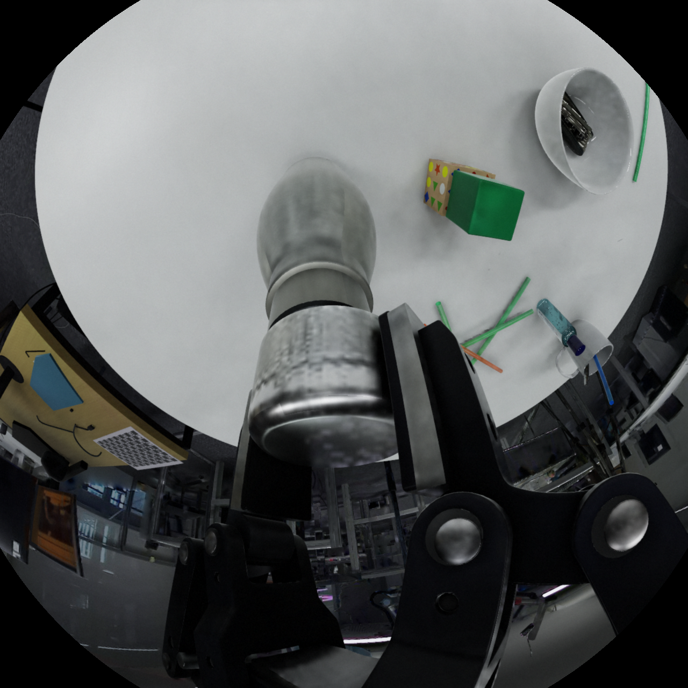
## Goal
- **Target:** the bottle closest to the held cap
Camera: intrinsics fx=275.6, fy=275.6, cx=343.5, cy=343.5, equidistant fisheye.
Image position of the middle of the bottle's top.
(321, 347)
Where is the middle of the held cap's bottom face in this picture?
(331, 356)
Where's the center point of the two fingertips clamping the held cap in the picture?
(337, 368)
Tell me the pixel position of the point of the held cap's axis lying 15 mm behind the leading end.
(332, 404)
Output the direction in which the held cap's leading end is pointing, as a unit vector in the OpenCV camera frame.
[-0.04, -0.74, 0.67]
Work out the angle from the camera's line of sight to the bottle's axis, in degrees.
43
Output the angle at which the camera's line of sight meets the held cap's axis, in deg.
50
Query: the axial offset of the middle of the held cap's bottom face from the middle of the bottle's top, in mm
3.7
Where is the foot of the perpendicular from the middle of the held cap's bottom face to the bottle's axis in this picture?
(322, 356)
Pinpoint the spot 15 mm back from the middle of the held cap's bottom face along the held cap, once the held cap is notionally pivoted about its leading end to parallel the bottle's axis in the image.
(336, 401)
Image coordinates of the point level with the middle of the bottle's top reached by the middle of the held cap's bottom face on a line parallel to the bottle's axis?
(330, 347)
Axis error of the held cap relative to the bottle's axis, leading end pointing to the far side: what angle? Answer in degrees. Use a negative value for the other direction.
-5
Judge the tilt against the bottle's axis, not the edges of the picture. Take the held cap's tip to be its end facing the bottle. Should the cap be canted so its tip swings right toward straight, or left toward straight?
Left
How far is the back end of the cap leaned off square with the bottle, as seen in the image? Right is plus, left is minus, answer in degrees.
-3°
